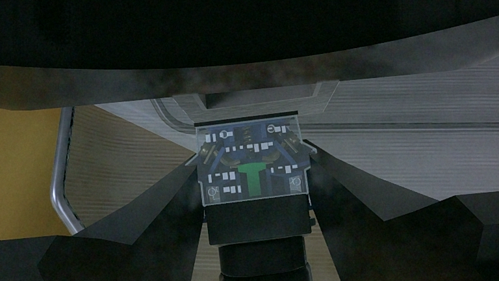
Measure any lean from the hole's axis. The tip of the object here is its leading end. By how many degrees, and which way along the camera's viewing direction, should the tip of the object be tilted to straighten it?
5.8° away from the camera
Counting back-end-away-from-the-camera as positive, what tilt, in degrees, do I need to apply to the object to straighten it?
-5.8 degrees
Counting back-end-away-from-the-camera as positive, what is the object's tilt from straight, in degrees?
5.8 degrees
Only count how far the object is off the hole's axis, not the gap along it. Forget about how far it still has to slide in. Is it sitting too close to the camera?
Yes
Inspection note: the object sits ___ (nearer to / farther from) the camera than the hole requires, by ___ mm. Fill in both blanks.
Nearer to, 8.2 mm
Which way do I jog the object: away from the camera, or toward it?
away
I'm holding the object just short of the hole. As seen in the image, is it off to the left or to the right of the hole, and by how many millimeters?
To the left, 5.3 mm
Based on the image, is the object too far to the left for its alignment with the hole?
Yes
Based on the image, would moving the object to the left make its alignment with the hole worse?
Yes
